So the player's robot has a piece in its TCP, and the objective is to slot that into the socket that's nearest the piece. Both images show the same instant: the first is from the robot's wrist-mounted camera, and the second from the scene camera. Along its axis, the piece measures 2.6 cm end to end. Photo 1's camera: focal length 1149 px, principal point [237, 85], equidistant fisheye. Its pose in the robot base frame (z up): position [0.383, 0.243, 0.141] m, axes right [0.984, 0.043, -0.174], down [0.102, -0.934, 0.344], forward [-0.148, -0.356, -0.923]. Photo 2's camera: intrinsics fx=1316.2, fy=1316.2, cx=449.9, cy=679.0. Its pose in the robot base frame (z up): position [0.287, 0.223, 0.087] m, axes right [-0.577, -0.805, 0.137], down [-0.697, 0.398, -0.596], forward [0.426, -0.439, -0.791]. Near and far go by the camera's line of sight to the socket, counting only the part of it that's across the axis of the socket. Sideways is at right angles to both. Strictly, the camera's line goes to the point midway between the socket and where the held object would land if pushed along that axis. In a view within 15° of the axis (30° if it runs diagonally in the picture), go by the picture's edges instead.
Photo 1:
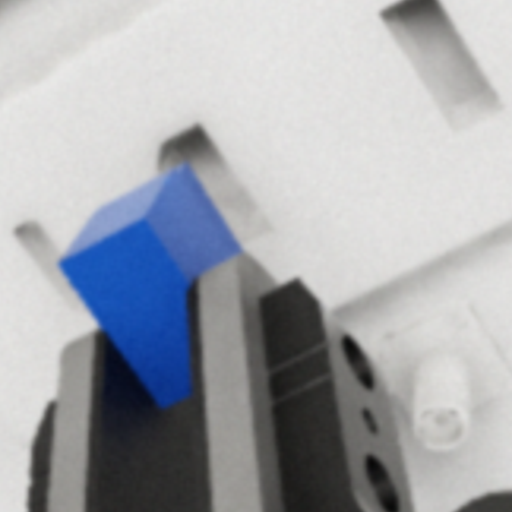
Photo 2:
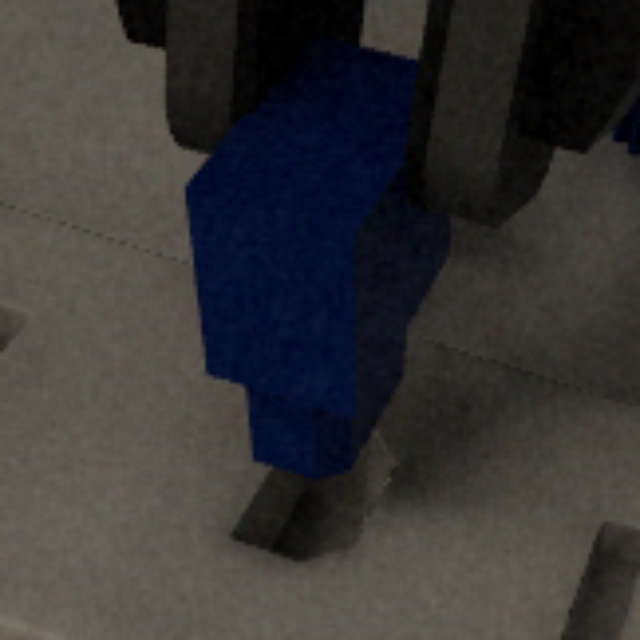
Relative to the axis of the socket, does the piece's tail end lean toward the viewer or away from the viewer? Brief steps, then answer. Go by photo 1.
If it were straight, the piece would be seen about 30° from end-on
It's seen about 25° from end-on
Its tail end leans 30 - 25 = 5° toward the viewer, so its leading end points away from the viewer
Answer: Toward
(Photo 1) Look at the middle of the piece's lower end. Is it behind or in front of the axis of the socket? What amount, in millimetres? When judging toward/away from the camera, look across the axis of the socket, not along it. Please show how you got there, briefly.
Photo 1: leading end at [195, 227], socket at [207, 194]
Photo 2: leading end at [335, 408], socket at [322, 484]
Let g be the gap along the axis, d the offset away from photo 1's camera, and s the offset to the right in photo 1
s ≈ 0.3 mm
In photo 1 it looks 4.7 mm out along the axis: 0.47 g + 0.88 d = 4.7
In photo 2 it looks 6.5 mm out along the axis: 0.71 g + 0.19 d + 0.68 s = 6.5
Solving: g = 8.7 mm, d = 0.7 mm
Answer: 0.7 mm behind
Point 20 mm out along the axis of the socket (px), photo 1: [175, 264]
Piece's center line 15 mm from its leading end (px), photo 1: [172, 275]
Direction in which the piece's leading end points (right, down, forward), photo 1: [0.15, -0.27, 0.95]
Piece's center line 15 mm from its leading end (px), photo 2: [332, 261]
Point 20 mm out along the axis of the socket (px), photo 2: [338, 302]
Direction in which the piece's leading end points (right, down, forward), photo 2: [-0.06, 0.58, 0.82]
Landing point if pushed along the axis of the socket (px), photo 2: [328, 481]
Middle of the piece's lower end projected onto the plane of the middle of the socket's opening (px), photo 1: [208, 198]
